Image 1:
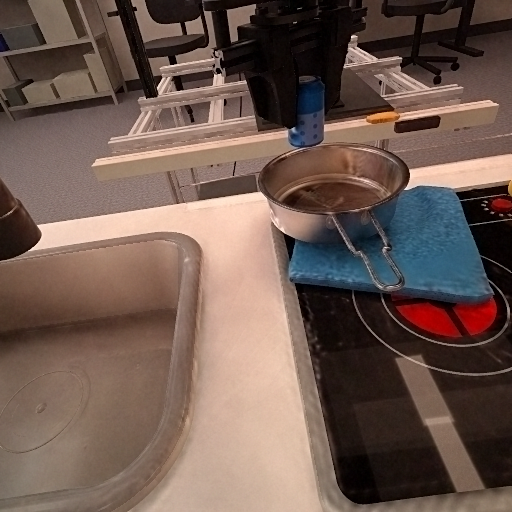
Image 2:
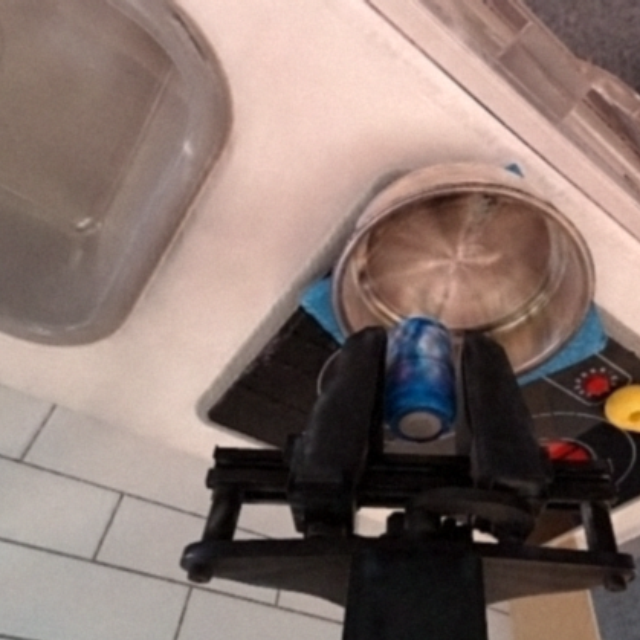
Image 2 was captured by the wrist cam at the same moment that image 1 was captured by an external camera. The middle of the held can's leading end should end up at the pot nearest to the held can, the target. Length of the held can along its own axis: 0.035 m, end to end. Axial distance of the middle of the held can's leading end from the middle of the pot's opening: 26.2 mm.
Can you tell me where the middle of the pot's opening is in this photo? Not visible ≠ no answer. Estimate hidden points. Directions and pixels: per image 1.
(330, 172)
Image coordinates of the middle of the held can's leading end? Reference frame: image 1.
(306, 140)
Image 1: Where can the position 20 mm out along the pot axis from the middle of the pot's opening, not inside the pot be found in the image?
(330, 143)
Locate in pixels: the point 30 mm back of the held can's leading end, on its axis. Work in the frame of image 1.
(304, 88)
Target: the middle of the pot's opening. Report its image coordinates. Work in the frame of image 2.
(462, 303)
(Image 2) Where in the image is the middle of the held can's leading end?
(420, 339)
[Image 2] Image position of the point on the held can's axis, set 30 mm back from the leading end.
(420, 412)
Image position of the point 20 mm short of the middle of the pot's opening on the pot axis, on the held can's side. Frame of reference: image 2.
(465, 340)
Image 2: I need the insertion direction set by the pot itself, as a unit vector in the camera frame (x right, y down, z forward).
[-0.02, -0.68, 0.73]
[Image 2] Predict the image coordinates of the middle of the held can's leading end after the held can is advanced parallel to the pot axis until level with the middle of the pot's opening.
(420, 289)
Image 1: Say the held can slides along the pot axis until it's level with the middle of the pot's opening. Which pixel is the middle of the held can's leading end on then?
(307, 179)
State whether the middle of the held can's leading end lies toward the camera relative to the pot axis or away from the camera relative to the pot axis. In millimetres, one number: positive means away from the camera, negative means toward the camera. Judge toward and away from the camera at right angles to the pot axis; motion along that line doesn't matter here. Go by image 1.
-8.0
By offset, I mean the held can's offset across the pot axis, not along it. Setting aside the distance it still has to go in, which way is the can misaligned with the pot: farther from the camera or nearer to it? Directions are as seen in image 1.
Nearer
